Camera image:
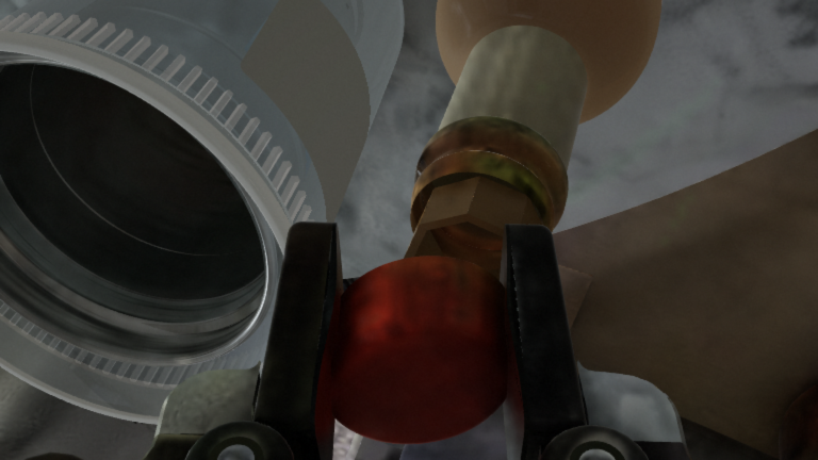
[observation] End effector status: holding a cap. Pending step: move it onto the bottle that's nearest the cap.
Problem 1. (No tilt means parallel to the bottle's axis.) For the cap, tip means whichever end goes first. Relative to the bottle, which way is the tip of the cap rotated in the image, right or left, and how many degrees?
Left, 15 degrees
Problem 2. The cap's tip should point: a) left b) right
b
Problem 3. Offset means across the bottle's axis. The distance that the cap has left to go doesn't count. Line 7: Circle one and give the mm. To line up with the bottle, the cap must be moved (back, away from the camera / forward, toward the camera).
Back, away from the camera, 2 mm
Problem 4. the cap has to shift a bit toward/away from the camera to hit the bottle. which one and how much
away, 2 mm
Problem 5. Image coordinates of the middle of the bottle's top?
(469, 267)
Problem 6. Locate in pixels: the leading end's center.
(420, 318)
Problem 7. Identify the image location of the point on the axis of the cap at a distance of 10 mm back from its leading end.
(422, 371)
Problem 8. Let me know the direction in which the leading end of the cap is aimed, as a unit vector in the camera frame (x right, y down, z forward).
[-0.01, -0.64, 0.77]
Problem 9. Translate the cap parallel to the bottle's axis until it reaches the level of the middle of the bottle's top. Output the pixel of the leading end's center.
(446, 249)
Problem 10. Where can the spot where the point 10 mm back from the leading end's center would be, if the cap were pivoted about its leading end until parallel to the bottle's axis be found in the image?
(402, 369)
